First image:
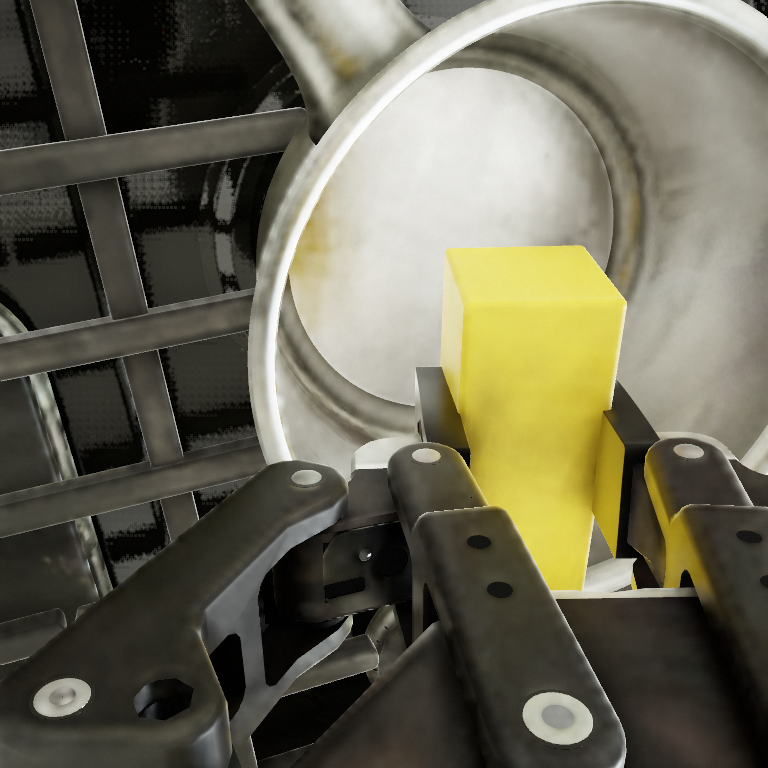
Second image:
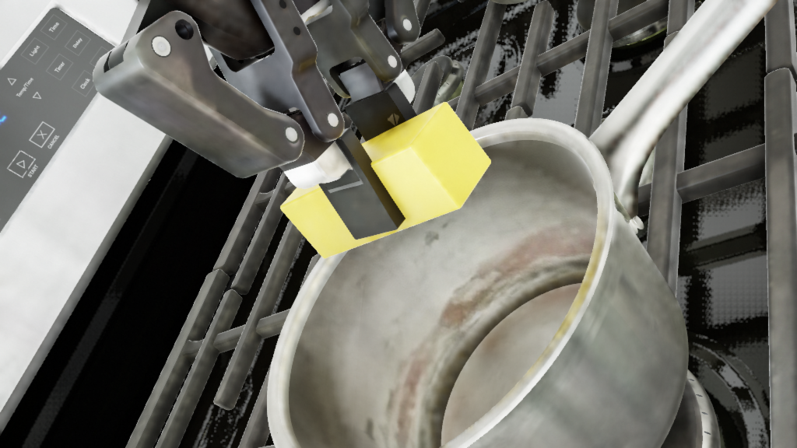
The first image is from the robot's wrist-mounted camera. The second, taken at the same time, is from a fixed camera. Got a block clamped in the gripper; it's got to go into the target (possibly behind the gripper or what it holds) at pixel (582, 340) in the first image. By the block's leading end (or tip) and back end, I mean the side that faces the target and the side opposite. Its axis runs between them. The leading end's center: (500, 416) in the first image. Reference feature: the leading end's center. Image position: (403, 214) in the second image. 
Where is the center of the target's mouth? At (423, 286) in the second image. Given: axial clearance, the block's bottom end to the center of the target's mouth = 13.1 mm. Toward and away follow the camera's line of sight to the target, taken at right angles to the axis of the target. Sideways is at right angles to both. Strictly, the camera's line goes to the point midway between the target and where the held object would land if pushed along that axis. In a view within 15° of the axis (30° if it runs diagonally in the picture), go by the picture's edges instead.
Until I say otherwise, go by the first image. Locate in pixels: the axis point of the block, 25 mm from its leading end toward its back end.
(524, 485)
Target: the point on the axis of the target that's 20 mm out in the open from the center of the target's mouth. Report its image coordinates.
(629, 376)
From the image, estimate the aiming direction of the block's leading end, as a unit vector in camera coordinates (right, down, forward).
[-0.06, -0.48, 0.87]
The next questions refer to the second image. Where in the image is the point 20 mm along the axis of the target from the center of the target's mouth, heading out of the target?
(385, 254)
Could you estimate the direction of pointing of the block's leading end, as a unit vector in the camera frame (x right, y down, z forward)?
[0.60, 0.74, 0.29]
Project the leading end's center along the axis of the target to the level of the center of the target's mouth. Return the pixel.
(426, 234)
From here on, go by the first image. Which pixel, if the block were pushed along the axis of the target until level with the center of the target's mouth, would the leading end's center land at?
(476, 390)
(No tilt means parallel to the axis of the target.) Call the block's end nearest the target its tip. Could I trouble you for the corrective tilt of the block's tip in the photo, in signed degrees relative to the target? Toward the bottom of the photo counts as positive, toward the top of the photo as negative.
+11°
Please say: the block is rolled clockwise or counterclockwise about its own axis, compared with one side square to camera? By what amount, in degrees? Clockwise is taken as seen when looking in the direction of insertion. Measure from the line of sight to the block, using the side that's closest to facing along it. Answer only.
Clockwise, 20 deg
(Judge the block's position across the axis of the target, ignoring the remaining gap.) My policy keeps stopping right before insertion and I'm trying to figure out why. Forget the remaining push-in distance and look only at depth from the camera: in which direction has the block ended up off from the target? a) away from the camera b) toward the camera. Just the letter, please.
b
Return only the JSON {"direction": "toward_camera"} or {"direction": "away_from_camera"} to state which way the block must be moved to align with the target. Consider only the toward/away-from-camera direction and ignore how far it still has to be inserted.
{"direction": "away_from_camera"}
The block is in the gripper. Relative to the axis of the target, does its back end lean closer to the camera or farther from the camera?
Closer
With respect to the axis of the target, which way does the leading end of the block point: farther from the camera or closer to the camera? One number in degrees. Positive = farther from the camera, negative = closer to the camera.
8
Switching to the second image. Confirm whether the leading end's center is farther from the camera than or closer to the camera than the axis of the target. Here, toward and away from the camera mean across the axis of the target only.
Farther
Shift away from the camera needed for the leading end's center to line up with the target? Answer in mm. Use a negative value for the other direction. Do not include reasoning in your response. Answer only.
-22.6
